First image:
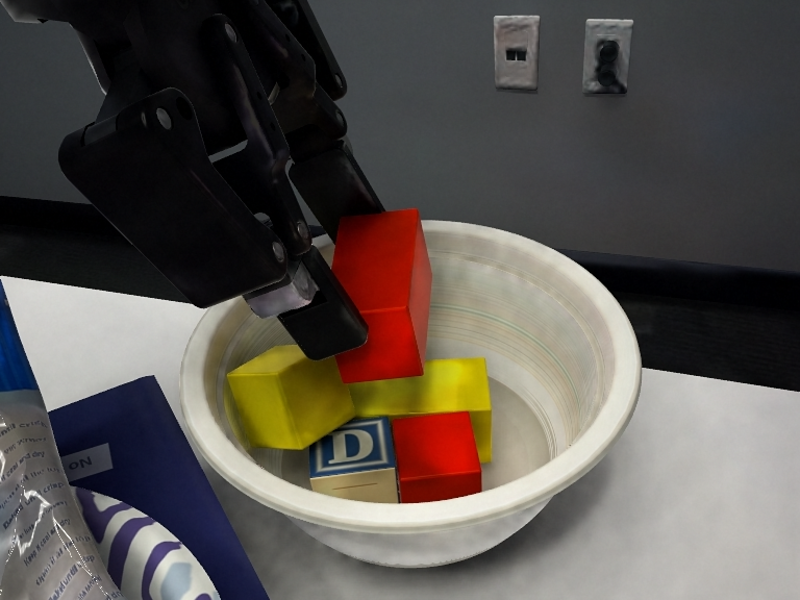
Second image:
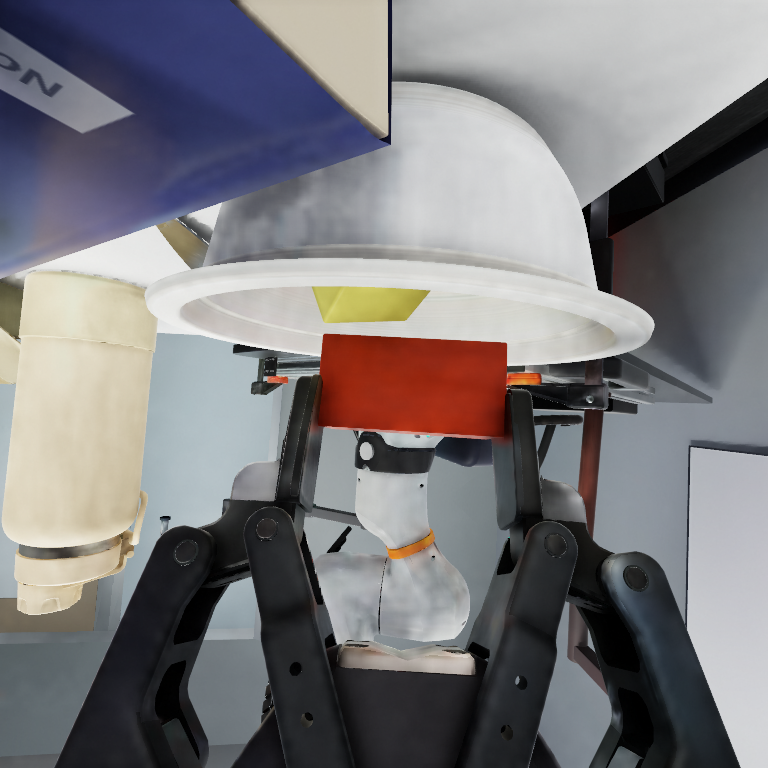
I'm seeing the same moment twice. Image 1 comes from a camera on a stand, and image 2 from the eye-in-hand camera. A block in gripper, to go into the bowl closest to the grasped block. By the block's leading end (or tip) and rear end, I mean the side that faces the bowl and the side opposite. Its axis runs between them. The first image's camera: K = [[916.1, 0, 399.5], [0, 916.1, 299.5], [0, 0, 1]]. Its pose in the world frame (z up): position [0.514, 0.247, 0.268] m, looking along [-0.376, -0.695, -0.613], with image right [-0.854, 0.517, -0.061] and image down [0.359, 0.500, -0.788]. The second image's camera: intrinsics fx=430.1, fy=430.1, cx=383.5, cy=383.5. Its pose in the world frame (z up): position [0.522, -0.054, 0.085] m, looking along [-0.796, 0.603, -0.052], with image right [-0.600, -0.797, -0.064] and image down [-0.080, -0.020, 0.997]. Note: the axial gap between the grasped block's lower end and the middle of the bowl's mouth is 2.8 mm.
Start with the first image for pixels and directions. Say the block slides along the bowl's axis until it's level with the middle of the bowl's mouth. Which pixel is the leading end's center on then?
[391, 332]
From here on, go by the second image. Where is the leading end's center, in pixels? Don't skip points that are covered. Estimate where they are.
[413, 346]
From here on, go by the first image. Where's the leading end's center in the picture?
[390, 326]
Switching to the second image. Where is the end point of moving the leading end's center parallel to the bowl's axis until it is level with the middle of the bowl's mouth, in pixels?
[413, 338]
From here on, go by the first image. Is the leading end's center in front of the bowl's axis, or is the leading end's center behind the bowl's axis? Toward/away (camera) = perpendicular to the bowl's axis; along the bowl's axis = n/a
Behind
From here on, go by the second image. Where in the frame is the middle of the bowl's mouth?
[394, 340]
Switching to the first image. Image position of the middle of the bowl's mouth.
[408, 344]
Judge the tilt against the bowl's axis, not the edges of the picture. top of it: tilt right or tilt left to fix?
right
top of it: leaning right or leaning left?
left
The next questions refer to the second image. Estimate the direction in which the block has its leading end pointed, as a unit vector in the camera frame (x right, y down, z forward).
[0.07, -0.99, 0.15]
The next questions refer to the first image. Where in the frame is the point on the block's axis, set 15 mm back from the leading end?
[383, 292]
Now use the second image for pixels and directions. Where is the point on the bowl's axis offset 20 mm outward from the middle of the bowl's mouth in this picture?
[390, 396]
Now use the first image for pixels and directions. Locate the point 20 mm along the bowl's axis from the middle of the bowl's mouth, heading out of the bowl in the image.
[404, 299]
